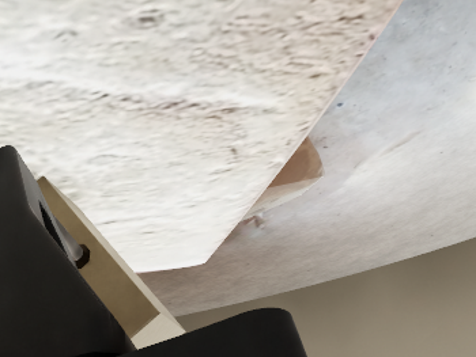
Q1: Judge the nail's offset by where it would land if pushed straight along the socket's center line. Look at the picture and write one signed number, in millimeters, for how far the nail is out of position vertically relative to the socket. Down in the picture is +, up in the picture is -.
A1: +4.6 mm
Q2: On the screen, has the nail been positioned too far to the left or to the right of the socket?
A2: It has been positioned too far to the right.
